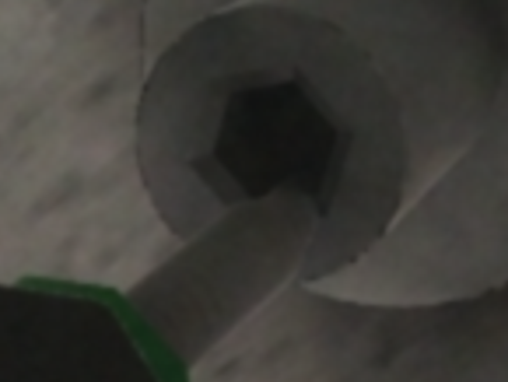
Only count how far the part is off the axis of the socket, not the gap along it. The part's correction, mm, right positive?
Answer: -3.8 mm
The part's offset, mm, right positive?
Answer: 3.8 mm
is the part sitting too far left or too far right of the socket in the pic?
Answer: too far right
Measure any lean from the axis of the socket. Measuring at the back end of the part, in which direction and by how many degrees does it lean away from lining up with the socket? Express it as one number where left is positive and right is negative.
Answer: +9°
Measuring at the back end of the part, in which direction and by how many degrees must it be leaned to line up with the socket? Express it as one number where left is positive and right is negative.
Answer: -9°
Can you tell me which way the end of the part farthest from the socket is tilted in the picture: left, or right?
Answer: Left
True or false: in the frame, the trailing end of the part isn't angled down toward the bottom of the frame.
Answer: False
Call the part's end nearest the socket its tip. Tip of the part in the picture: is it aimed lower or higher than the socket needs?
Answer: higher
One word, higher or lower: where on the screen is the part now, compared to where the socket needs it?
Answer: lower
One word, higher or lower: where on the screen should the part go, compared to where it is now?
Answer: higher
